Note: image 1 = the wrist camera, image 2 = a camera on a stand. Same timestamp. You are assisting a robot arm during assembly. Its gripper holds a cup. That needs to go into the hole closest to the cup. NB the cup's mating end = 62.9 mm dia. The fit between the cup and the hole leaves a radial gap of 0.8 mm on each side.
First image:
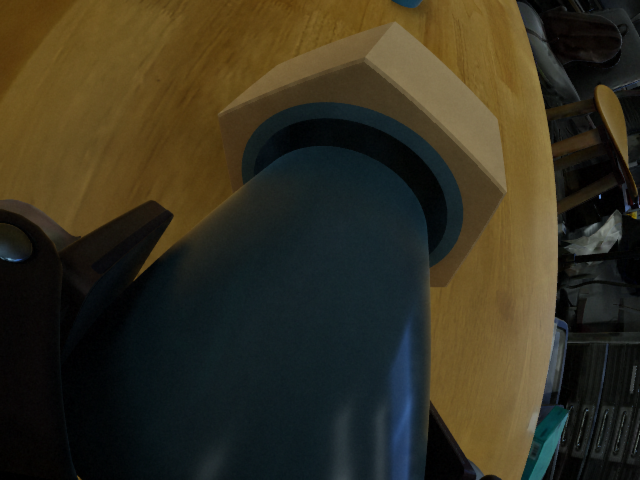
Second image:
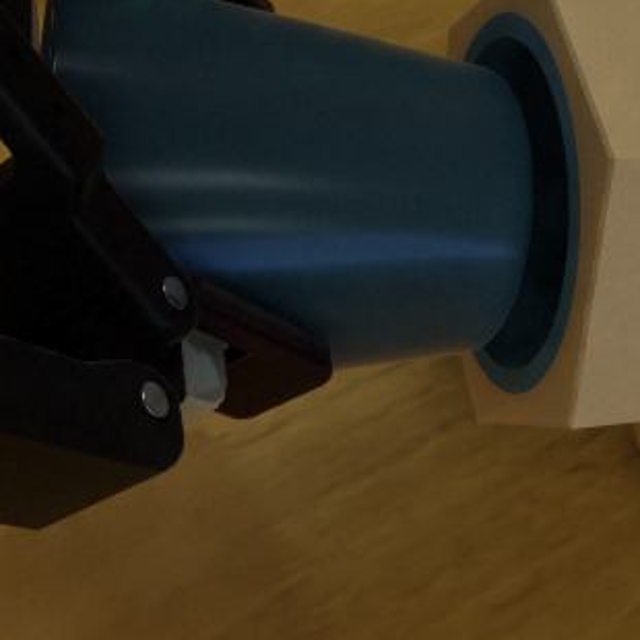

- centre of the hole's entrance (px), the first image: x=344, y=208
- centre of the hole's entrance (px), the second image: x=501, y=203
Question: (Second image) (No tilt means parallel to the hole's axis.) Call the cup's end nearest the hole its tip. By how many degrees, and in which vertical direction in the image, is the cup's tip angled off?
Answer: 5.1° down
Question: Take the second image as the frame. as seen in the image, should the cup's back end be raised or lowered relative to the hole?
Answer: it should be lowered.
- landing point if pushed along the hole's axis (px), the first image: x=343, y=211
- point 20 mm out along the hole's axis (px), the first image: x=323, y=257
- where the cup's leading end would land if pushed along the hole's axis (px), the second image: x=500, y=209
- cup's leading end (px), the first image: x=338, y=222
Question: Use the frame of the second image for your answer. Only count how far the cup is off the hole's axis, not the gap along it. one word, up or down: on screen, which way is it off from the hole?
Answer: down
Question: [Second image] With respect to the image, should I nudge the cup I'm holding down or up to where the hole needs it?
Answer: up
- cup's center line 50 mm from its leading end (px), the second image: x=220, y=196
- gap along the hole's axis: 5 mm
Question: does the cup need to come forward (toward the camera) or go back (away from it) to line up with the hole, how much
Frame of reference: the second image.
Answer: forward, 1 mm
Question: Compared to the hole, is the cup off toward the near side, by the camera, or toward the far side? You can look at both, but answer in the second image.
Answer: Toward the far side, 1 mm.
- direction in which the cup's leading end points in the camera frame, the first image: [0.33, -0.67, 0.66]
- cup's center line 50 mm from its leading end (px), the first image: x=272, y=366
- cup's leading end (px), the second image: x=476, y=210
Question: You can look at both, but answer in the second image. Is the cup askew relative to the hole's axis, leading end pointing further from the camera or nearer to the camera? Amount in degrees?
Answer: further, 3.1°
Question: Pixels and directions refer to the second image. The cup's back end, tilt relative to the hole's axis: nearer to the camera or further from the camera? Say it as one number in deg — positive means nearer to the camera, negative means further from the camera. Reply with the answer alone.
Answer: 3.1
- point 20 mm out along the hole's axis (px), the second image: x=402, y=206
